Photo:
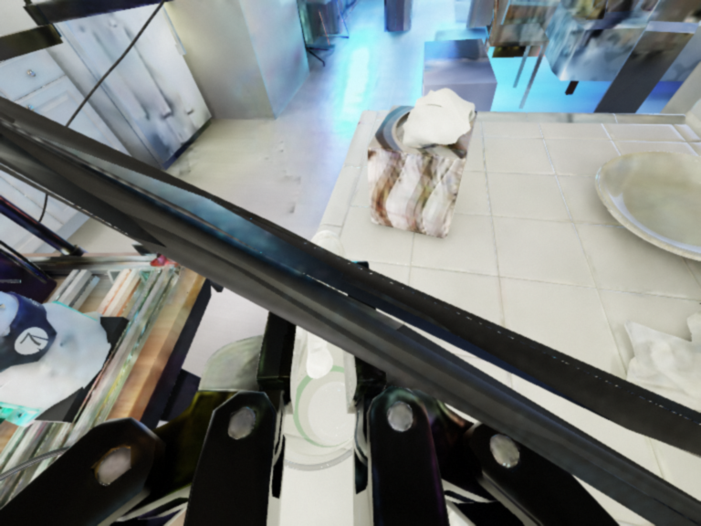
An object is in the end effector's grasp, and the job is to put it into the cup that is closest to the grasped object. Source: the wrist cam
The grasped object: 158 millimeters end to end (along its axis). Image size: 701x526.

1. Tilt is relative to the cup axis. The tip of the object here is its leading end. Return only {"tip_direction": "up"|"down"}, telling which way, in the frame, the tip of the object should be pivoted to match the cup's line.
{"tip_direction": "down"}
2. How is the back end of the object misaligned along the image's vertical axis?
Tilted down
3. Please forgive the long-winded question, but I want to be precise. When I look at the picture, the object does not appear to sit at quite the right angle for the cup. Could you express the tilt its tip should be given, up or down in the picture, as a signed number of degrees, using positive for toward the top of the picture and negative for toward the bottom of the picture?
-2°
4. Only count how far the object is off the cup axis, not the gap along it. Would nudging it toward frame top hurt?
Yes
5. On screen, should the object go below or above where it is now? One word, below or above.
below
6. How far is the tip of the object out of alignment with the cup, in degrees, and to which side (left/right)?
12 degrees, left
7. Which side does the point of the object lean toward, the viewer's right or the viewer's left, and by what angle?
The viewer's left, 12°
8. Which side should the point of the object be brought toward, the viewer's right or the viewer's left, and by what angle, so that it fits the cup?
The viewer's right, 12°
